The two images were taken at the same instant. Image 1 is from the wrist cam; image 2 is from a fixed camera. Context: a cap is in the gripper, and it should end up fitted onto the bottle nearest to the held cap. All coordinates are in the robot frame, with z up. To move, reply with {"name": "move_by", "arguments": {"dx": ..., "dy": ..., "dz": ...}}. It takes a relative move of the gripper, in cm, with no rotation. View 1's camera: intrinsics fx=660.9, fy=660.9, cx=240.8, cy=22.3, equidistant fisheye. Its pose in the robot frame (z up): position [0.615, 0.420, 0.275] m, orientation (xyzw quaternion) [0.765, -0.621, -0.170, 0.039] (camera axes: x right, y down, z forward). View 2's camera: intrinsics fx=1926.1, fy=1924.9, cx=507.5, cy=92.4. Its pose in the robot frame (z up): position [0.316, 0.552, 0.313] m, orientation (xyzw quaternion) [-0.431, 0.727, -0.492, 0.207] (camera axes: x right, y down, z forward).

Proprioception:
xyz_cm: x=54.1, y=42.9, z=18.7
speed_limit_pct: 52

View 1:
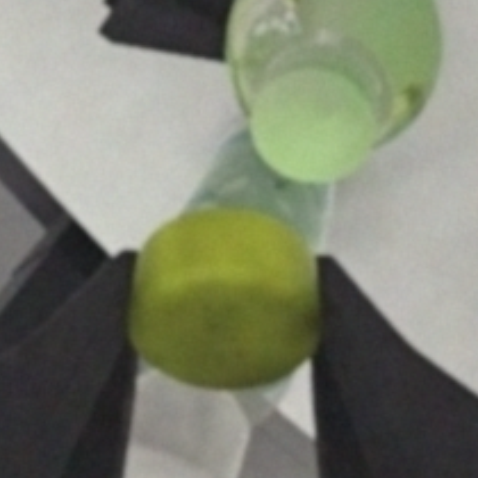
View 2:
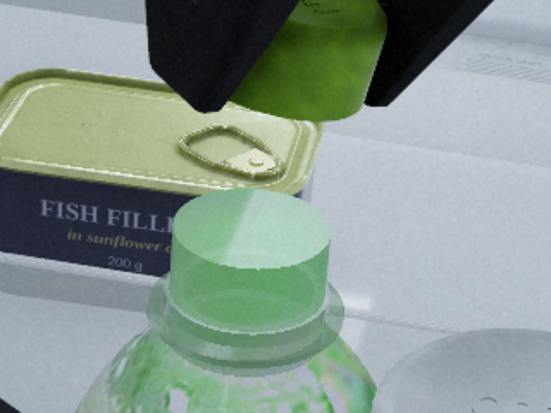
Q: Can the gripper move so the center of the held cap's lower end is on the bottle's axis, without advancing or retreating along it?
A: {"name": "move_by", "arguments": {"dx": 1.4, "dy": -0.7, "dz": 0.0}}

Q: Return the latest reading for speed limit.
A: 52%
